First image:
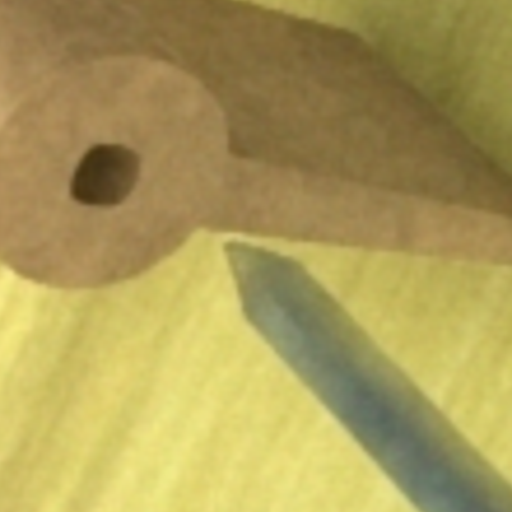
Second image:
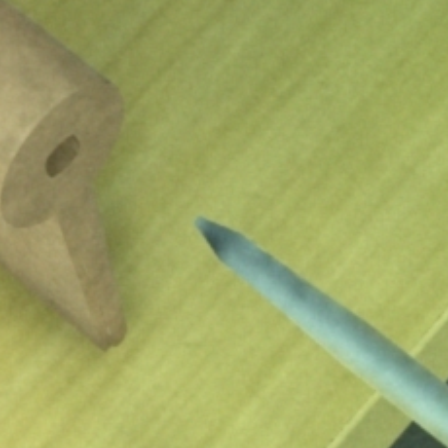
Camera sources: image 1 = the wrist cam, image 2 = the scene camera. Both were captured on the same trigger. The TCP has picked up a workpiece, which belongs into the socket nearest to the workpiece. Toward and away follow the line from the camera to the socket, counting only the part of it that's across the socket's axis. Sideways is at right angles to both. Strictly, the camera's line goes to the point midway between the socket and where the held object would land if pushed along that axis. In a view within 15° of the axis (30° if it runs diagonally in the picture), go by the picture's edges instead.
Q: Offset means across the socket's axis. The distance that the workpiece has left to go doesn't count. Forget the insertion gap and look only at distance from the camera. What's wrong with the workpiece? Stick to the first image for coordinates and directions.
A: Too close to the camera.
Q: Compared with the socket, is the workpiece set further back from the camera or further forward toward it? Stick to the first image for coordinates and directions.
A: Further forward
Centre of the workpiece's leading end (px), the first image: (232, 246)
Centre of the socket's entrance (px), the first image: (106, 175)
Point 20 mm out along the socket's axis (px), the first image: (217, 303)
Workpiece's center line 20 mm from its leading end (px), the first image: (363, 388)
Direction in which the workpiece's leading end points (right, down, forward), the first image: [-0.59, -0.51, 0.63]
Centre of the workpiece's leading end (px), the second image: (198, 220)
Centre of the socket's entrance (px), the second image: (62, 156)
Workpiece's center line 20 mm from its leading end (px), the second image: (319, 315)
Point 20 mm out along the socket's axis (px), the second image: (179, 249)
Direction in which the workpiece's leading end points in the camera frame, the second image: [-0.71, -0.56, 0.42]
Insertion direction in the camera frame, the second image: [-0.71, -0.56, 0.43]
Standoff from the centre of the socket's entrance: 18.9 mm
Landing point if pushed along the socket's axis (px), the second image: (87, 132)
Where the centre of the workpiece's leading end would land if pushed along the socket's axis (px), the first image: (125, 128)
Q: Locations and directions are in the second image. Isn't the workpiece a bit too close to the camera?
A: No
